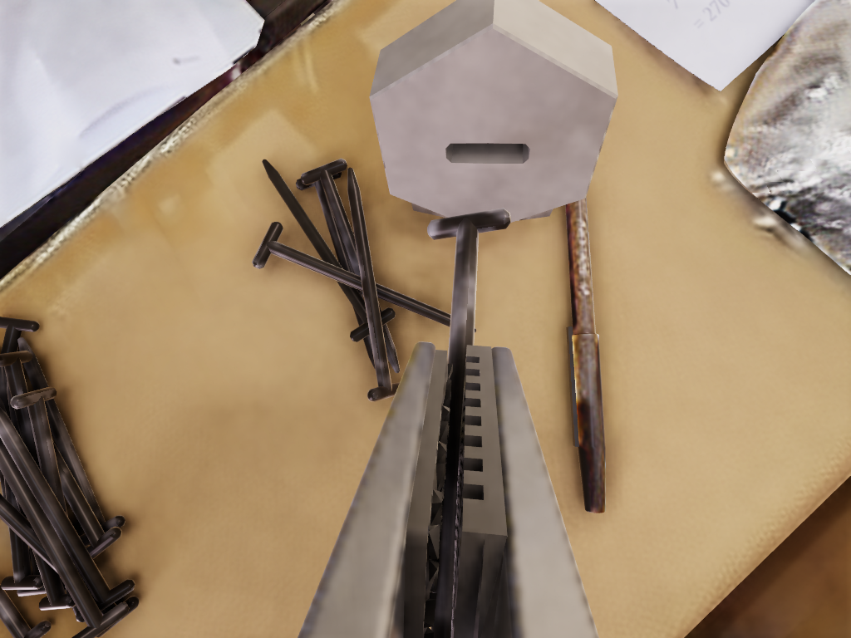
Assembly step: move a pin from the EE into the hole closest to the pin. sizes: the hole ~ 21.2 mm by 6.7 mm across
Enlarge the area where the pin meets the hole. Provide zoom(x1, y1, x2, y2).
zoom(200, 130, 670, 600)
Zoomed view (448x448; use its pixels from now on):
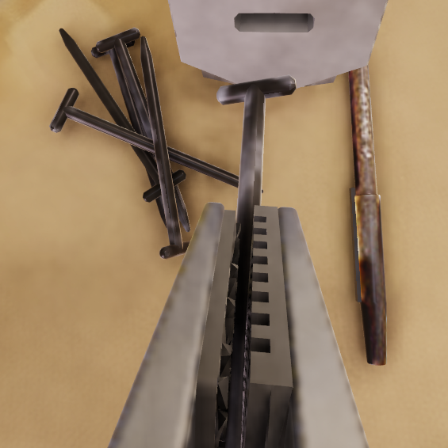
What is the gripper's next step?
Turn the pin 16 degrees clockwise, as seen from its back end. Move the pin 3.5 mm right. Then push it straight in.
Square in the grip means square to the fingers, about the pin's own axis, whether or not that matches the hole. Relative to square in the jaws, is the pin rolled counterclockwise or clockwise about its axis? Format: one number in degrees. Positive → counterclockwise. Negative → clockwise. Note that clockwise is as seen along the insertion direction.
19
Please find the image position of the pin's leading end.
(255, 83)
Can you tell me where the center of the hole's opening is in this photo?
(273, 22)
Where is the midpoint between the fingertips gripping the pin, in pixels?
(246, 263)
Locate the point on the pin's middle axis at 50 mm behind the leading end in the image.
(244, 283)
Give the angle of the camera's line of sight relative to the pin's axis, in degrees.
50 degrees
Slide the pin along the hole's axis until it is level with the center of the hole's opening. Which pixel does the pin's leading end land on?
(260, 22)
